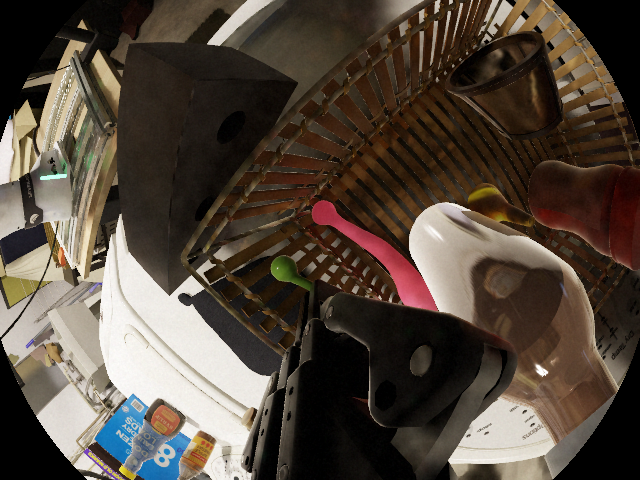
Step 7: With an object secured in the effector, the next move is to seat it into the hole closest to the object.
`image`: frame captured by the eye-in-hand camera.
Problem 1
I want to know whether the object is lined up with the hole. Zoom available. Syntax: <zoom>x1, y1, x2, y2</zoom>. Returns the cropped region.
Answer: <zoom>190, 150, 350, 310</zoom>
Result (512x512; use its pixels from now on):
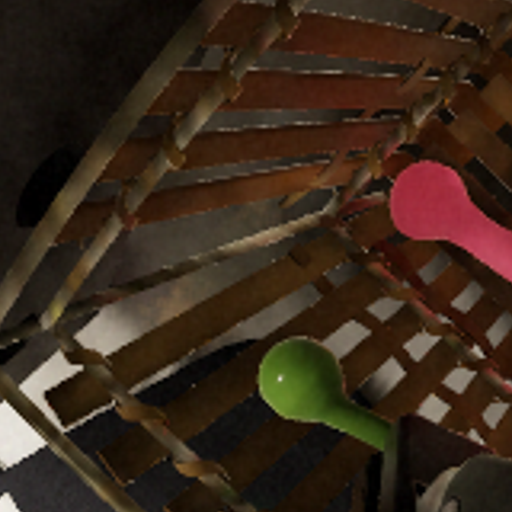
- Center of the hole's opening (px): (50, 186)
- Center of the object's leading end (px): (268, 352)
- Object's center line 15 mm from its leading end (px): (331, 405)
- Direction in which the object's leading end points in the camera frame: [-0.75, -0.65, -0.11]
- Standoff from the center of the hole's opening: 54.5 mm
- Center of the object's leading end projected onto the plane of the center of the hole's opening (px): (52, 169)

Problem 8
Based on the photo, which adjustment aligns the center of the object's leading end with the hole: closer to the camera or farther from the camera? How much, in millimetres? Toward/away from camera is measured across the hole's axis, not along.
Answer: 4.8 mm farther

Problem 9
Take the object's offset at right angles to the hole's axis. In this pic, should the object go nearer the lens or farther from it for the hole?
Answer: Farther

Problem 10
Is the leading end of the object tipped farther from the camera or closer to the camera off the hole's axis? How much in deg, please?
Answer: 3° closer
